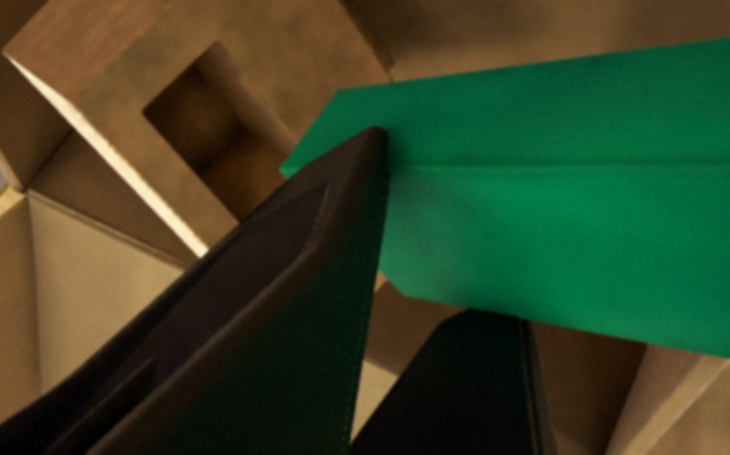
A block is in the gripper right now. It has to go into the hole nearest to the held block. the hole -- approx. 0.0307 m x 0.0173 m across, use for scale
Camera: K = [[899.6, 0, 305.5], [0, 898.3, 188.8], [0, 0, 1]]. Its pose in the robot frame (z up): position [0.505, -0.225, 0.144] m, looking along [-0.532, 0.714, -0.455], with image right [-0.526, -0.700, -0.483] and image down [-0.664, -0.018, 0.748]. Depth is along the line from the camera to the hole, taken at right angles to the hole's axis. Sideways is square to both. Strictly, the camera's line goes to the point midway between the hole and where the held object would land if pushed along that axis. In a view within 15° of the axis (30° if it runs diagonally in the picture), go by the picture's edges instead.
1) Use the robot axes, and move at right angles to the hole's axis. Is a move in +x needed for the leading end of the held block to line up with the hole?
Yes
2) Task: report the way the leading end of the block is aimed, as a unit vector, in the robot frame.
[-0.16, 0.98, -0.14]
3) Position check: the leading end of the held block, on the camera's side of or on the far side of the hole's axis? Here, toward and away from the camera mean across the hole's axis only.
Far side
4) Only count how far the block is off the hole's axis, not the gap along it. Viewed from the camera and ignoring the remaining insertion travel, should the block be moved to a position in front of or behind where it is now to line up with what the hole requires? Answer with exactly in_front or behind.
in_front
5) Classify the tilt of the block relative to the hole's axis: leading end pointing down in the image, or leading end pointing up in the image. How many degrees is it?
Down, 15°
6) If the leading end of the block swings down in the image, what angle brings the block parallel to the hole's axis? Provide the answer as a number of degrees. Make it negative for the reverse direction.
-15
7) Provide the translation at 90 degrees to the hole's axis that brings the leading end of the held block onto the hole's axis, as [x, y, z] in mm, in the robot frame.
[4.1, 1.5, 4.1]
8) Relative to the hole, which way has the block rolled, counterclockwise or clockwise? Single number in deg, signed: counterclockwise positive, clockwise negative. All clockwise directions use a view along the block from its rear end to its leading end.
3
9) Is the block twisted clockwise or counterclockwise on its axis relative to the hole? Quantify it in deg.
Counterclockwise, 3°
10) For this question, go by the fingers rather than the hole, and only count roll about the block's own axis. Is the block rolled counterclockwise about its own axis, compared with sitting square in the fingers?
Yes
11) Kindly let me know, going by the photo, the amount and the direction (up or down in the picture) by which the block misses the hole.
Up, 2.7 mm
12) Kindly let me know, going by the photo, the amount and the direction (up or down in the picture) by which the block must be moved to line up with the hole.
Down, 2.7 mm
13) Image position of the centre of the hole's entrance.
(234, 140)
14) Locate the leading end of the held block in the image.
(371, 195)
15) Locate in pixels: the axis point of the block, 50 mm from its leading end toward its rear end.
(686, 208)
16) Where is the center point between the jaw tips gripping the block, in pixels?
(419, 244)
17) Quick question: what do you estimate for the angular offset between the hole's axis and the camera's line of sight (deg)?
29°
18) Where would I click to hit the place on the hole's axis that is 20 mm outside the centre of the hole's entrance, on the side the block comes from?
(290, 172)
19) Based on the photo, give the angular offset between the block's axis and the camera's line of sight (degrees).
36°
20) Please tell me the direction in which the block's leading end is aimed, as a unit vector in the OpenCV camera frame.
[-0.53, -0.02, 0.85]
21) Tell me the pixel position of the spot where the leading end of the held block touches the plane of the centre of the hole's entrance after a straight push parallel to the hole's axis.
(266, 140)
